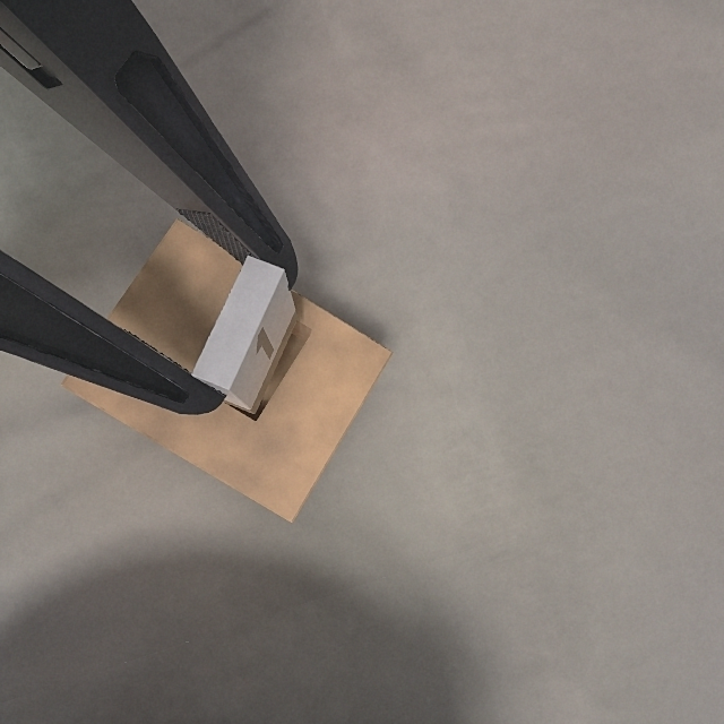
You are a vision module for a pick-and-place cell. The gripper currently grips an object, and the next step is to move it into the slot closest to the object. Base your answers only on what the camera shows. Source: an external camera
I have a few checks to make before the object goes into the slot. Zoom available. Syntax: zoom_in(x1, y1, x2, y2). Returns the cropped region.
zoom_in(160, 290, 340, 470)
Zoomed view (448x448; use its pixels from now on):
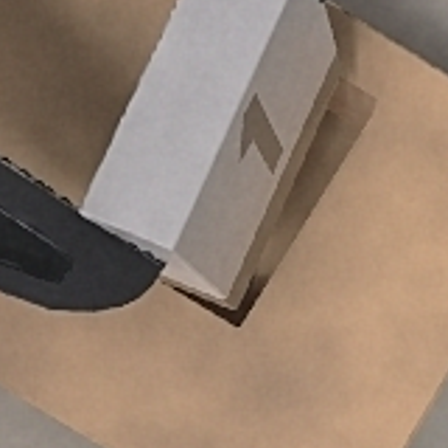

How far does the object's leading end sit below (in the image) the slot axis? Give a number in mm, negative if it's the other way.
-0.4

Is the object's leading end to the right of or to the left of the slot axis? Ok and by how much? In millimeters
1.5 mm left

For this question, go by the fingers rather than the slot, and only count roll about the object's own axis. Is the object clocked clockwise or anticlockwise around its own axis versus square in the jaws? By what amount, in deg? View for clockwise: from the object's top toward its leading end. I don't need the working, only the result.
8° anticlockwise

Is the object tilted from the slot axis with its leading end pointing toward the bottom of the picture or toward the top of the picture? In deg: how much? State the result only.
5° down

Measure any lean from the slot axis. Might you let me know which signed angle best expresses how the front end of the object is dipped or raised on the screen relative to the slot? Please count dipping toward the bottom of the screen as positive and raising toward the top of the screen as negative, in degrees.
+5°

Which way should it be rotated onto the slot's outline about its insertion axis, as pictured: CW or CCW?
CW

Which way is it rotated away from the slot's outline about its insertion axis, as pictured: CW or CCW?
CCW

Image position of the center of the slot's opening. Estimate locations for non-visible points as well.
(271, 189)

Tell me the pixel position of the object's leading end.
(256, 177)

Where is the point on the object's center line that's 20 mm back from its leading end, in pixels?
(225, 126)

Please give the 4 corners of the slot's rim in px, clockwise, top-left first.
(302, 52), (380, 101), (239, 329), (157, 280)

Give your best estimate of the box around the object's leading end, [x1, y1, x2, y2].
[166, 46, 343, 312]

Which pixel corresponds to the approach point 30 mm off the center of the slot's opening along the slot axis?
(274, 144)

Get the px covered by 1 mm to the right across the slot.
9.9

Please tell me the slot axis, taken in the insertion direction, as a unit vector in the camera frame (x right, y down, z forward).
[-0.15, 0.13, 0.98]

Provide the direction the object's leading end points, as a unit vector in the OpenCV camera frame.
[-0.02, 0.22, 0.98]

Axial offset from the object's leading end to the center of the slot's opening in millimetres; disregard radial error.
Unclear from nearly end-on: roughly 0 to 17 mm. A look from the side would settle it.

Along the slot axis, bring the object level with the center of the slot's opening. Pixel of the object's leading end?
(256, 184)
